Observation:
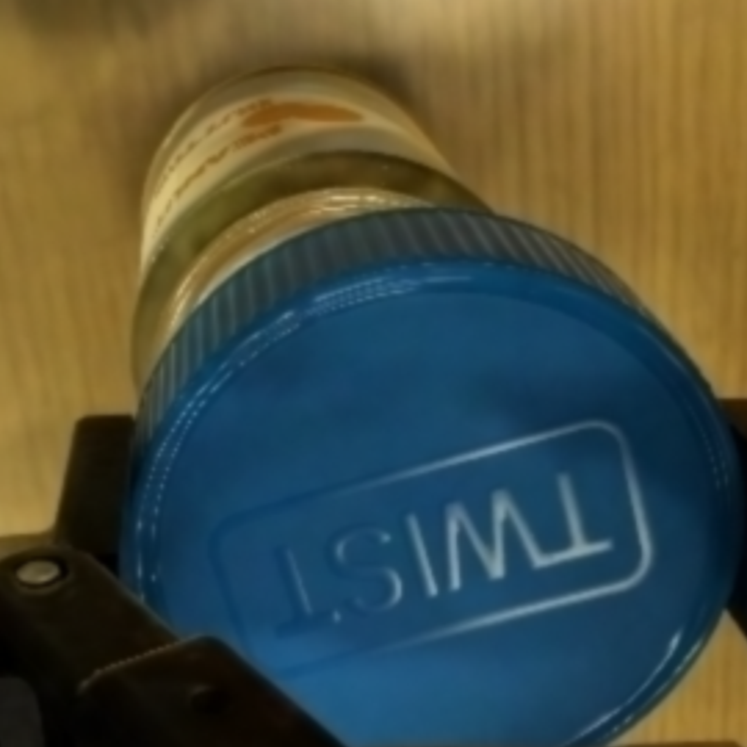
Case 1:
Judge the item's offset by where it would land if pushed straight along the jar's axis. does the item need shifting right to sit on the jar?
no
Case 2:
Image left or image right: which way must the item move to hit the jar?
Image left
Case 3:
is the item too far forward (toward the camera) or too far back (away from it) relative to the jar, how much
too far forward, 10 mm
